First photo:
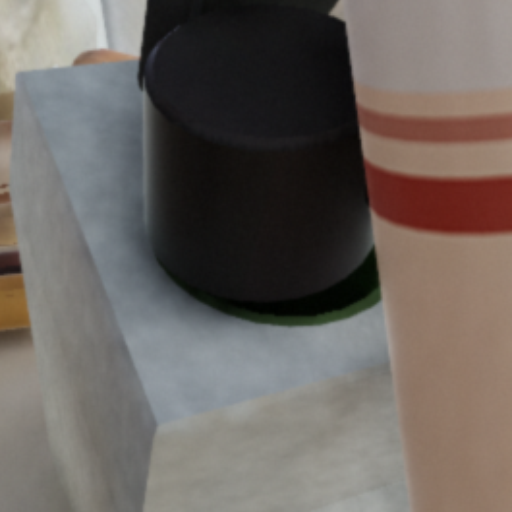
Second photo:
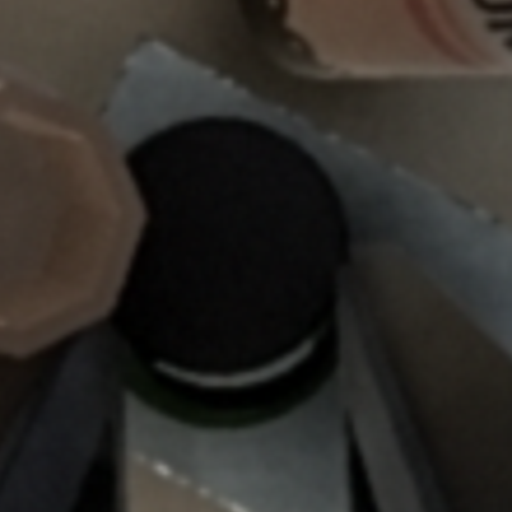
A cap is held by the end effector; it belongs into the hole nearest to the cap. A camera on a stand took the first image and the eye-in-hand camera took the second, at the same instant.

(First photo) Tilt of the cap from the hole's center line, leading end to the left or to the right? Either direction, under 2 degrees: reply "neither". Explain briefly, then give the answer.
Leading end at (262, 220)
10 mm back along its center line: (268, 126)
If it were straight, that would be at (280, 124)
The difference has a component of 11.5 px to the left
At about 12.27 px/mm, that's 11.5 / 12.27 = 0.9 mm
Its rear end leans asin(0.9 / 10) = 5° that way, so its leading end points to the right
Final answer: right
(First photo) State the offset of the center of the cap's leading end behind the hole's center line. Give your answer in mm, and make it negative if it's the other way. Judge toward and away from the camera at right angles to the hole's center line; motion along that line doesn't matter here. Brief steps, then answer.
Leading end at (262, 220), hole at (279, 228)
Gap along the axis ≈ 1.8 mm
Pushed straight in, it lands at (259, 237)
Its miss has a component of 12.1 px toward the viewer
Scale that way ≈ 7.7 px/mm
Offset = 12.1 / 7.7 = 1.6 mm
Final answer: -1.6
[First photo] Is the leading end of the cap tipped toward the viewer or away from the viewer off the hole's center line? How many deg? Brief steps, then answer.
Leading end at (262, 220)
10 mm back along its center line: (268, 126)
If it were straight, that would be at (280, 124)
The difference has a component of 3.5 px toward the viewer
At about 7.13 px/mm, that's 3.5 / 7.13 = 0.5 mm
Its rear end leans asin(0.5 / 10) = 3° that way, so its leading end points away from the viewer
Final answer: 3 degrees away
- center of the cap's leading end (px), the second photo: (225, 269)
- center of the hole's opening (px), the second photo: (222, 295)
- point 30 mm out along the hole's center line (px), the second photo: (179, 290)
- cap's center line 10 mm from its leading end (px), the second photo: (220, 254)
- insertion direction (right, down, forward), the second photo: [0.03, 0.12, 0.99]
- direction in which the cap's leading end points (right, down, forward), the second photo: [-0.02, 0.21, 0.98]
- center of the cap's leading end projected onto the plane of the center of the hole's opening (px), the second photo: (227, 269)
